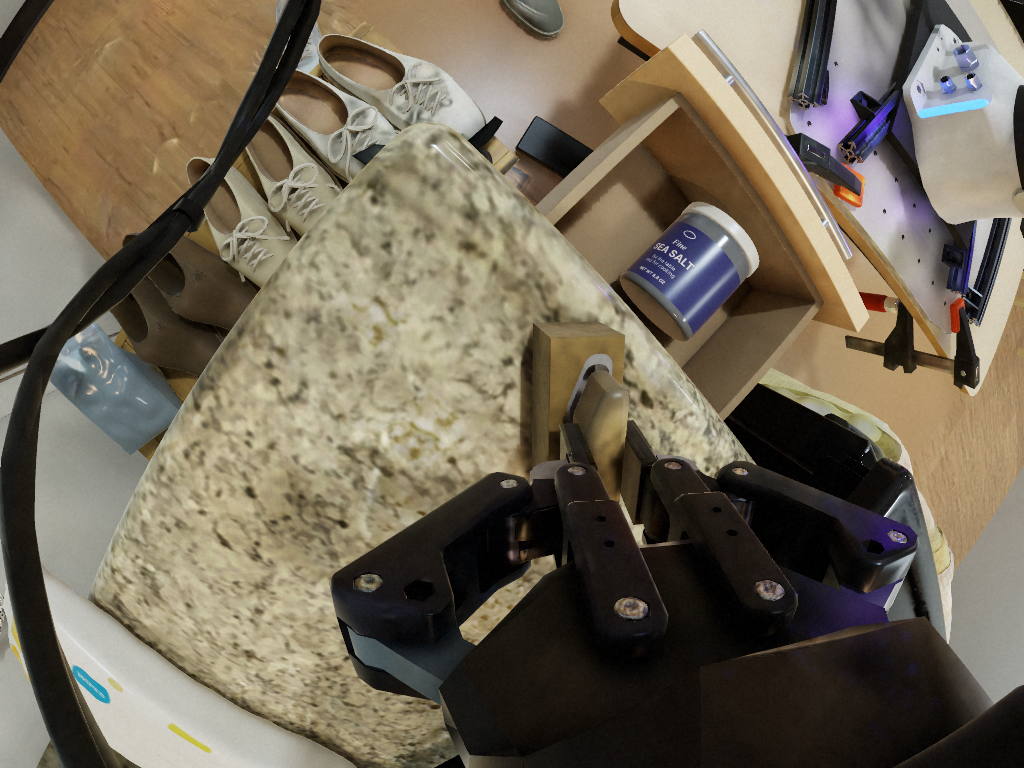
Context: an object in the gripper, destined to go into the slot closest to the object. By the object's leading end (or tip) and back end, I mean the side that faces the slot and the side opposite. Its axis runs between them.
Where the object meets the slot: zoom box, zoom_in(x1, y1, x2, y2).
zoom_in(500, 290, 730, 520)
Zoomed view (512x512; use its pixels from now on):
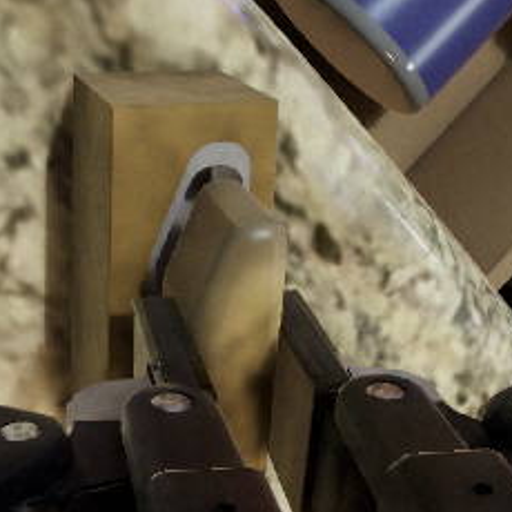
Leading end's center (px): (196, 330)
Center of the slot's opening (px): (192, 322)
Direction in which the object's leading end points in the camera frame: [-0.03, -0.28, 0.96]
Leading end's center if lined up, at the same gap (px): (198, 329)
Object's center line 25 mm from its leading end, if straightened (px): (245, 395)
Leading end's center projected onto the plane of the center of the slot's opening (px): (191, 323)
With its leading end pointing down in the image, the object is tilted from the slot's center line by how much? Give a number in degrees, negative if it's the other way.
0.6
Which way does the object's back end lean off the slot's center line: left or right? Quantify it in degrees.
Left, 7.1°
